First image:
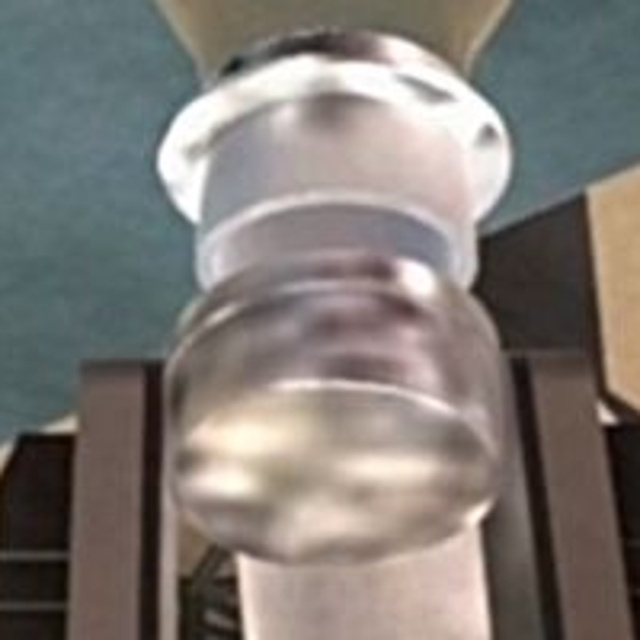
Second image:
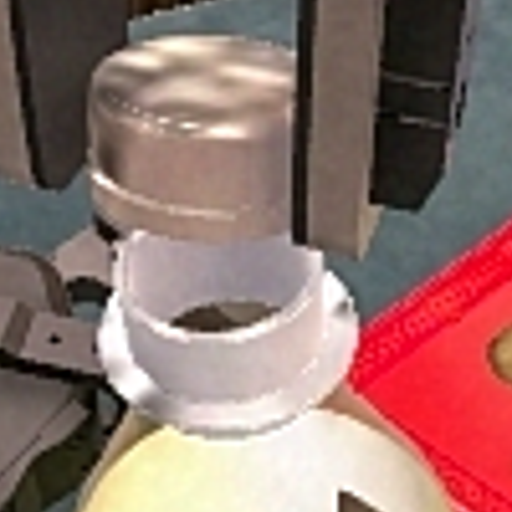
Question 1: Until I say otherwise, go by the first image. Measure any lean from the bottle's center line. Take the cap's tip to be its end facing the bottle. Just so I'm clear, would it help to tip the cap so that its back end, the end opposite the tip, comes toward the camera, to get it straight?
No
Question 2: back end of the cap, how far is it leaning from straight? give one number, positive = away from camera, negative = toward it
-12°
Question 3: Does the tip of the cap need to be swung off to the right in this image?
Yes.
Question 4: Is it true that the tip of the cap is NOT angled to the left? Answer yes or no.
no
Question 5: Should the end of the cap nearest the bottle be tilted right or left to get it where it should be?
right
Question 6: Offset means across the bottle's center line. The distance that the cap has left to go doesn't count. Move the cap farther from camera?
Yes
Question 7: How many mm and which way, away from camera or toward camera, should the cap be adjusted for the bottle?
3 mm away from the camera.
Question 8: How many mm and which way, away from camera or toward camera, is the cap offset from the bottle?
3 mm toward the camera.
